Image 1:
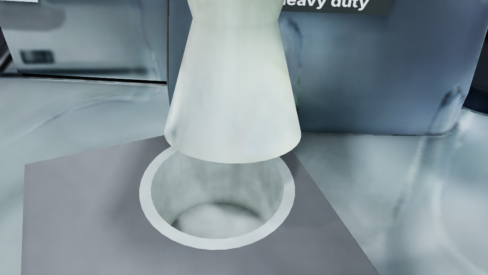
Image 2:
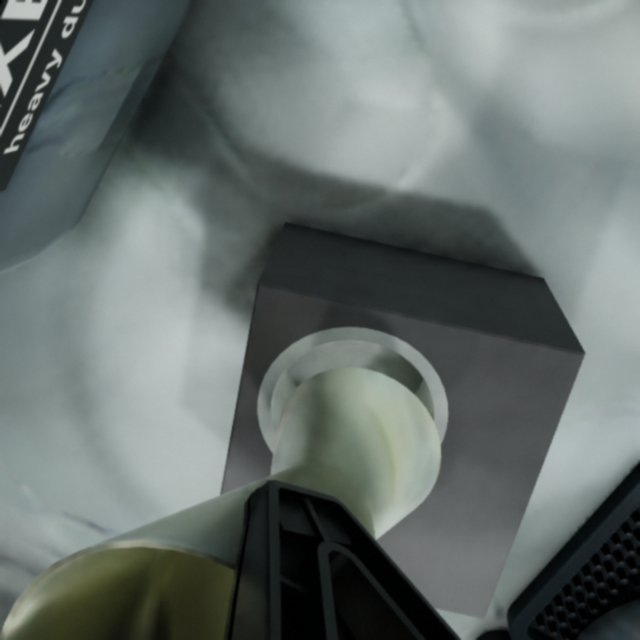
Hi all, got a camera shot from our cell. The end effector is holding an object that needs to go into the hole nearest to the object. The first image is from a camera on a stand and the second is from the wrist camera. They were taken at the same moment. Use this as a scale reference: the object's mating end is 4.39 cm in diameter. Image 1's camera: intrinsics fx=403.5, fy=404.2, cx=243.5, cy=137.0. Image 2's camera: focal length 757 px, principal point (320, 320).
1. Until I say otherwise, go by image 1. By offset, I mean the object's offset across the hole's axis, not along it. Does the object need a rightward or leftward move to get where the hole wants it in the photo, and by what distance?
Leftward, 5.1 mm

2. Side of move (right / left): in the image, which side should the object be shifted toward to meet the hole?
Left

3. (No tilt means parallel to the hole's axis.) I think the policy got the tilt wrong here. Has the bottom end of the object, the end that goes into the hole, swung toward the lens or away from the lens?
toward

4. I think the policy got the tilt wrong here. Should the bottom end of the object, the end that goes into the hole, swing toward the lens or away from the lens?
away
